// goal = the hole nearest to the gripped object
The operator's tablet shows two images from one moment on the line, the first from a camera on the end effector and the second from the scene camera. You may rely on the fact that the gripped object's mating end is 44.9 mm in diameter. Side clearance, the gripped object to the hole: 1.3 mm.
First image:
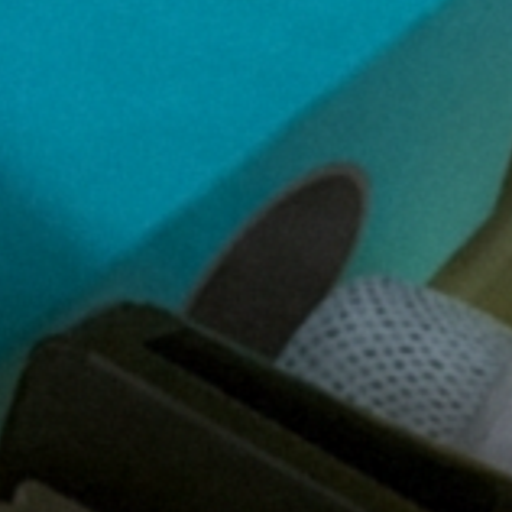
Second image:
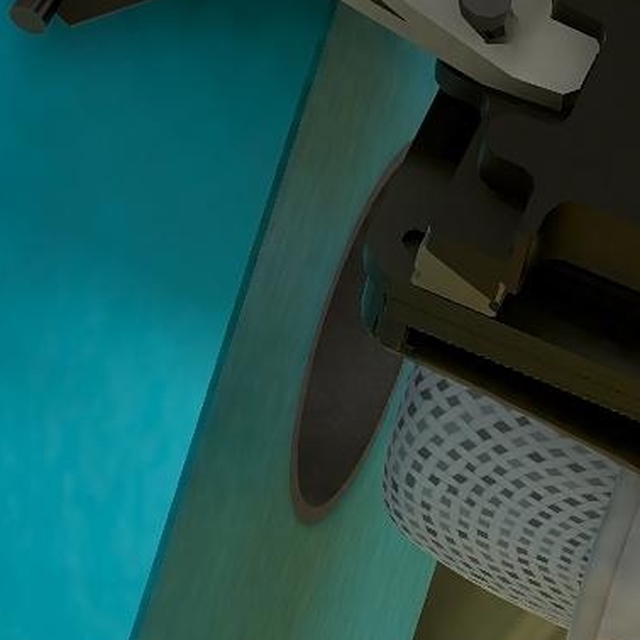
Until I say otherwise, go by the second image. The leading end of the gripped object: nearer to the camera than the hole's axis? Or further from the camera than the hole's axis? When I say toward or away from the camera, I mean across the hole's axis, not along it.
nearer
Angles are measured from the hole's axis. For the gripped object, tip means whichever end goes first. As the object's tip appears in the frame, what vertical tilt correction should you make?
Tip tilted down
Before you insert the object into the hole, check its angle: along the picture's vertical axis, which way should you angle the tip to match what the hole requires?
Down
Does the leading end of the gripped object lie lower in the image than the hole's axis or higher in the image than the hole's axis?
lower
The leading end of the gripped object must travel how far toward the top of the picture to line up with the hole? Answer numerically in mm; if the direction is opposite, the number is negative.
3.9
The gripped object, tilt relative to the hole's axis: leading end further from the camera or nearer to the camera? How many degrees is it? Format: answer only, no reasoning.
5° nearer
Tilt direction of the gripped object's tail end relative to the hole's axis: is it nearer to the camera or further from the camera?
further
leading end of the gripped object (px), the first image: (296, 354)
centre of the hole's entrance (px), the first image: (269, 298)
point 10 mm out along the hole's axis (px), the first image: (319, 333)
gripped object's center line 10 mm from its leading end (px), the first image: (348, 387)
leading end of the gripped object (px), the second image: (415, 377)
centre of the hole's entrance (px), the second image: (369, 331)
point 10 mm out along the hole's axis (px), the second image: (441, 353)
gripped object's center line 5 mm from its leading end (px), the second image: (451, 391)
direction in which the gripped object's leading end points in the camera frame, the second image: [-0.93, -0.35, 0.13]
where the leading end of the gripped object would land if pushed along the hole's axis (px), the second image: (353, 357)
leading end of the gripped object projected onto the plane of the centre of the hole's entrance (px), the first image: (254, 324)
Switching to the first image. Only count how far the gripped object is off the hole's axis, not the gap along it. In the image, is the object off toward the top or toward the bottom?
Bottom
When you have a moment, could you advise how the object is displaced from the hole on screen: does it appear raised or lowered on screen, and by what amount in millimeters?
Lowered, 4.9 mm
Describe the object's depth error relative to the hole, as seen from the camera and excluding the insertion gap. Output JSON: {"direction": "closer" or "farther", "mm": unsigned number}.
{"direction": "farther", "mm": 2.0}
